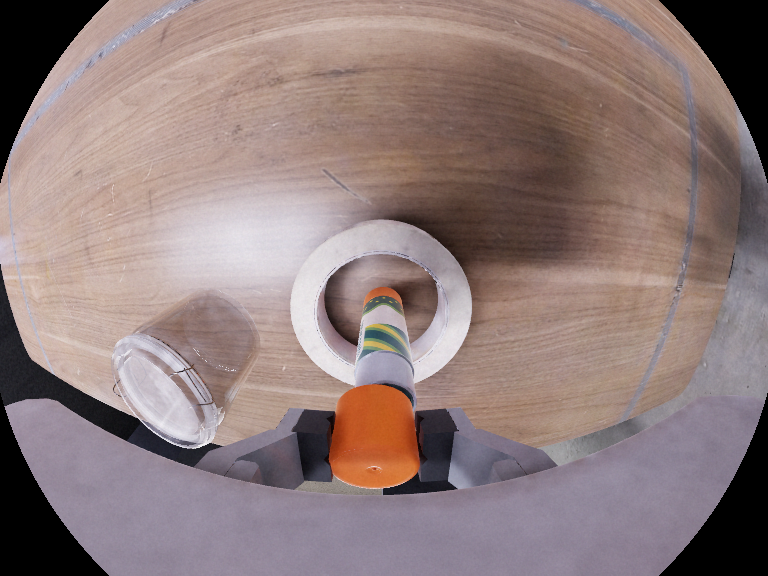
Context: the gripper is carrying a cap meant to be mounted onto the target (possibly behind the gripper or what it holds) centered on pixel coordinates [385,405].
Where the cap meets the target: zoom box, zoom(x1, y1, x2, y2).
zoom(290, 310, 490, 510)
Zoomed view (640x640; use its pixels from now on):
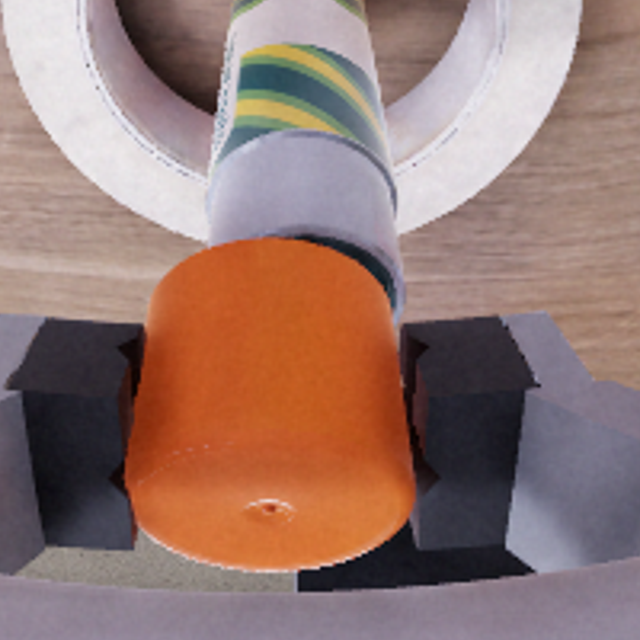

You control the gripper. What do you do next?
Move the cap 4 mm right and 5 mm to the far side. Then push it straight on.
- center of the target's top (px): (304, 304)
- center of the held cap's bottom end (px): (269, 325)
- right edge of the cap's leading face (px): (391, 323)
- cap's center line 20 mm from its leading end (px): (269, 476)
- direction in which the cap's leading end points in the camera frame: [-0.02, -0.37, 0.93]
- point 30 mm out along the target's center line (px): (308, 514)
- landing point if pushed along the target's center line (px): (270, 276)
